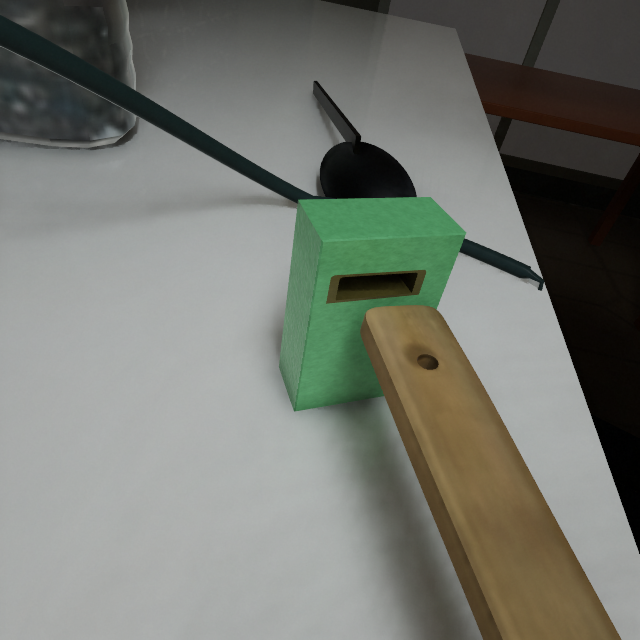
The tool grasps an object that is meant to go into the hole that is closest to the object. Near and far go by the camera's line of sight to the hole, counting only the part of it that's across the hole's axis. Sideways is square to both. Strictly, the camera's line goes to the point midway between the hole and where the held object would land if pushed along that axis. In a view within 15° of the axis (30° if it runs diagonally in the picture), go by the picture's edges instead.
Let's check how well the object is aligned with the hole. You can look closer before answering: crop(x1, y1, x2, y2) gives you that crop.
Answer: crop(250, 200, 580, 530)
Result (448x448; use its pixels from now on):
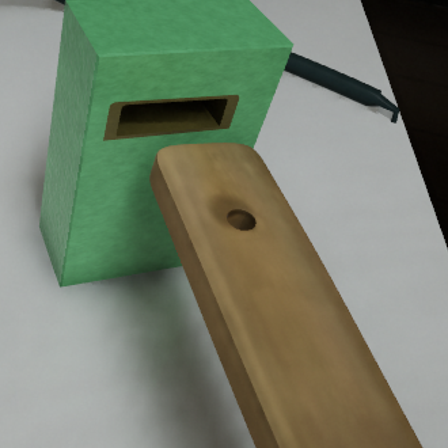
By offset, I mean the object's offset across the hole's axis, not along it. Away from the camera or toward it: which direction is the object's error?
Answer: Away from the camera.
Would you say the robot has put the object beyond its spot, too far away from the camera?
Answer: Yes
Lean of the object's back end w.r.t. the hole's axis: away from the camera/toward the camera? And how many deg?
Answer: away, 1°
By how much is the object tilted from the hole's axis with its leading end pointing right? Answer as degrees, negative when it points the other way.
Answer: +6
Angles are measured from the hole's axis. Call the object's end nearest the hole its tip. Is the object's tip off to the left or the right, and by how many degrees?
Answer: The right, 6°
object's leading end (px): (198, 152)
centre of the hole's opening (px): (173, 116)
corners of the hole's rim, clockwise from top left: (122, 105), (229, 96), (219, 126), (115, 136)
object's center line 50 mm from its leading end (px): (297, 357)
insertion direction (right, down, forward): [-0.31, -0.65, 0.69]
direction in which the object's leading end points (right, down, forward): [-0.23, -0.71, 0.66]
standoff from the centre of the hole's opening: 9.0 mm
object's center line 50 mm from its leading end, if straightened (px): (323, 341)
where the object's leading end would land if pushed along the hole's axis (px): (182, 127)
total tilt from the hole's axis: 6°
